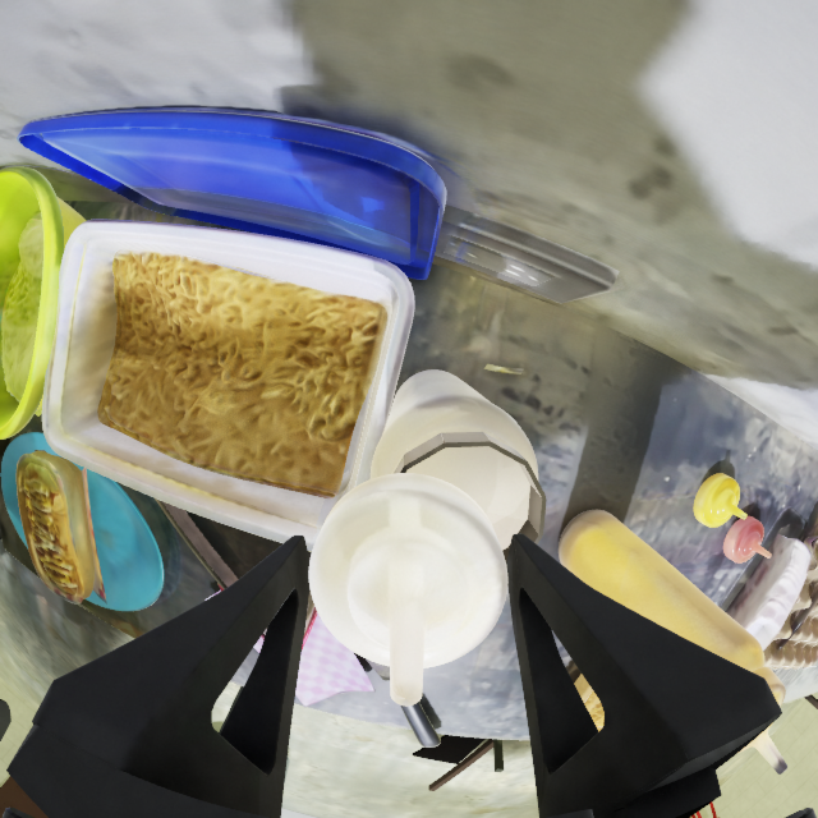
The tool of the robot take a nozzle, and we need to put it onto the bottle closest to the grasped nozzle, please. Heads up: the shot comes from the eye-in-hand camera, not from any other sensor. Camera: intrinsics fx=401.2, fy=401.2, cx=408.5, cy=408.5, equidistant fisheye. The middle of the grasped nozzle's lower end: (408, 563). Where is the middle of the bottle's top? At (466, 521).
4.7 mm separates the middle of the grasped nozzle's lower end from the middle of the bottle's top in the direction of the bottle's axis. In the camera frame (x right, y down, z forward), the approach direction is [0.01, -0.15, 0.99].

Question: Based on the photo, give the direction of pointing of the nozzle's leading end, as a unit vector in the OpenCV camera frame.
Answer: [0.01, -0.10, 0.99]
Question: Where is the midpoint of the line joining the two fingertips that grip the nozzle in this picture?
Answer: (408, 554)
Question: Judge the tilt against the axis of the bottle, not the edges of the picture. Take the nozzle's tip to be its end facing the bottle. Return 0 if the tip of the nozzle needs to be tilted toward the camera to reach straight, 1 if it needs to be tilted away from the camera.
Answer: 0
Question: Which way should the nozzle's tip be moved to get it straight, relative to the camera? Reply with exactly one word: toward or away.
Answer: toward
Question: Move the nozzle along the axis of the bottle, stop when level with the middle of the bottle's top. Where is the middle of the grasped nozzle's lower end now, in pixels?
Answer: (408, 556)
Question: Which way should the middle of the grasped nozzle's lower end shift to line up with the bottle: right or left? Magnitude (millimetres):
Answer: Right, 18.3 mm
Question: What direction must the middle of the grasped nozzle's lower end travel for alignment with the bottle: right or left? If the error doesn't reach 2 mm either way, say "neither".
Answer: Right
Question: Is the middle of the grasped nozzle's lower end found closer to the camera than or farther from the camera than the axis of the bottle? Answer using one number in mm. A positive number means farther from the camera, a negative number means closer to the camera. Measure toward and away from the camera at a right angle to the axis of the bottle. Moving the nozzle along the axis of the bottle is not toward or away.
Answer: 9.1
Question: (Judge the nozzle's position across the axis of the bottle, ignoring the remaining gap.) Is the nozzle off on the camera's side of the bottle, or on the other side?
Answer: the other side
